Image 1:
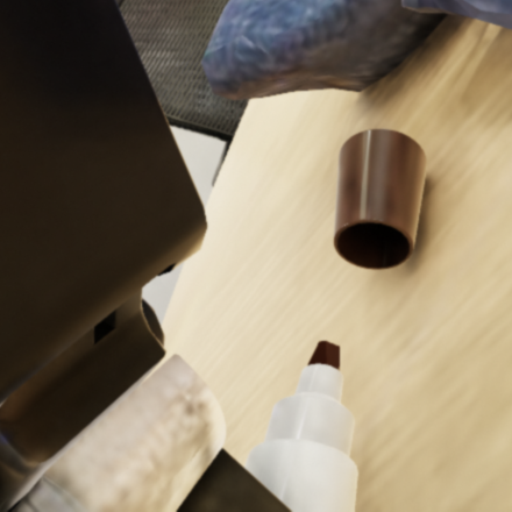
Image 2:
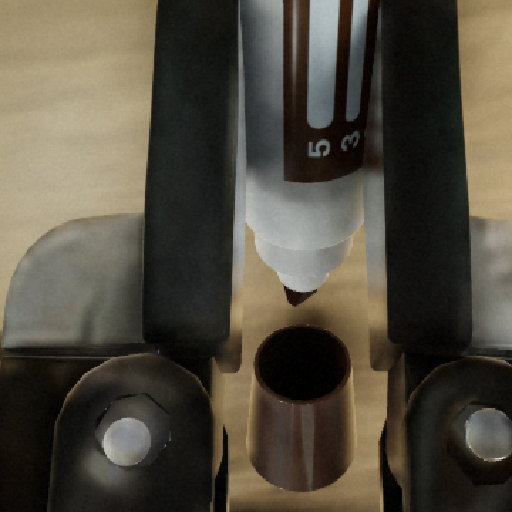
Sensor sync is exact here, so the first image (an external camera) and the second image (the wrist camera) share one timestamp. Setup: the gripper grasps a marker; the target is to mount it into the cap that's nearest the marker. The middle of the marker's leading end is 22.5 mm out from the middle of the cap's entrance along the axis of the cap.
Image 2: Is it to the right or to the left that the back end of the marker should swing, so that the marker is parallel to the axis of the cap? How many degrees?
0°
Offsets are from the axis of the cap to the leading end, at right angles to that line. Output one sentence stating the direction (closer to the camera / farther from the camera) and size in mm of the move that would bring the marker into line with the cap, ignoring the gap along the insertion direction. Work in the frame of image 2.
Move it 6 mm farther from the camera.
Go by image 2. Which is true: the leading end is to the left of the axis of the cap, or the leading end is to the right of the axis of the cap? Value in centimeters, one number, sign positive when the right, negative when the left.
0.0
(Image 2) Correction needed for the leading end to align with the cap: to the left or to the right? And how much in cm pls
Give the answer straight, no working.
0.0 cm
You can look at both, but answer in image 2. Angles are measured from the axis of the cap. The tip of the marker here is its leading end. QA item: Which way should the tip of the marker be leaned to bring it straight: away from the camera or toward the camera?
The tip should be leaned 3° toward the camera.
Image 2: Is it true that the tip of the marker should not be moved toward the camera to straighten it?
No
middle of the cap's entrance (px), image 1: (373, 246)
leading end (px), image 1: (331, 340)
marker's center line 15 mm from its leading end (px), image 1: (313, 427)
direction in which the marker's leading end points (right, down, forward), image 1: [0.09, -0.69, 0.71]
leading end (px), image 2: (304, 299)
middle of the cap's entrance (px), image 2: (302, 362)
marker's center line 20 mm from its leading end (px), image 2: (307, 201)
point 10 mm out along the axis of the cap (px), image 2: (303, 322)
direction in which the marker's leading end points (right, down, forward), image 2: [-0.04, 0.68, 0.73]
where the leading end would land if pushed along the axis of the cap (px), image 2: (303, 393)
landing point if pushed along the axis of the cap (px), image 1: (347, 234)
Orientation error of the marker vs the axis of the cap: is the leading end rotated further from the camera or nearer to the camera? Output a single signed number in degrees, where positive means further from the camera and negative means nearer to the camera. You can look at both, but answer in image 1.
1
